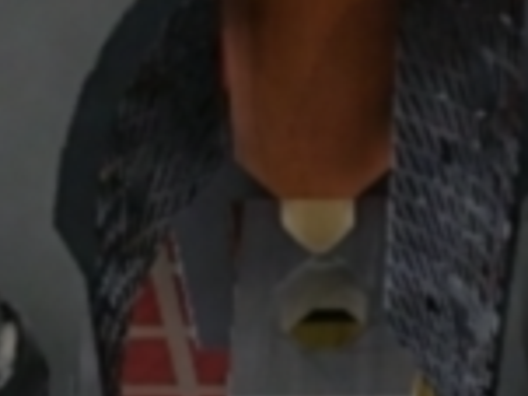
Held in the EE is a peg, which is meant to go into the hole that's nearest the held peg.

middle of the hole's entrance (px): (323, 307)
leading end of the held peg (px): (318, 236)
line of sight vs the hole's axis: 32°
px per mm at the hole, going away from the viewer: 9.8
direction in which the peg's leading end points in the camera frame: [0.01, 0.68, 0.73]
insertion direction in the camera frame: [0.07, 0.72, 0.69]
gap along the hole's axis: 6.8 mm
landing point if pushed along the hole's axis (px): (324, 280)
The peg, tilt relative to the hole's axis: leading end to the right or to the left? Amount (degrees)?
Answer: 3° left
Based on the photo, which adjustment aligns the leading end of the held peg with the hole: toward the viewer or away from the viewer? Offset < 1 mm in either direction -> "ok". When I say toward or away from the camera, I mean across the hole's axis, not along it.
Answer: toward
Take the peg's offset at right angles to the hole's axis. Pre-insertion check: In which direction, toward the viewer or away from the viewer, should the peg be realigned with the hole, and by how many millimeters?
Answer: Toward the viewer, 2.8 mm
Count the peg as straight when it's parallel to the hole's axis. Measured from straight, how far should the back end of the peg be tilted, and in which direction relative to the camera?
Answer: 3°, away from the camera
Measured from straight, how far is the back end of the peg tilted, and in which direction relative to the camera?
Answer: 3°, toward the camera
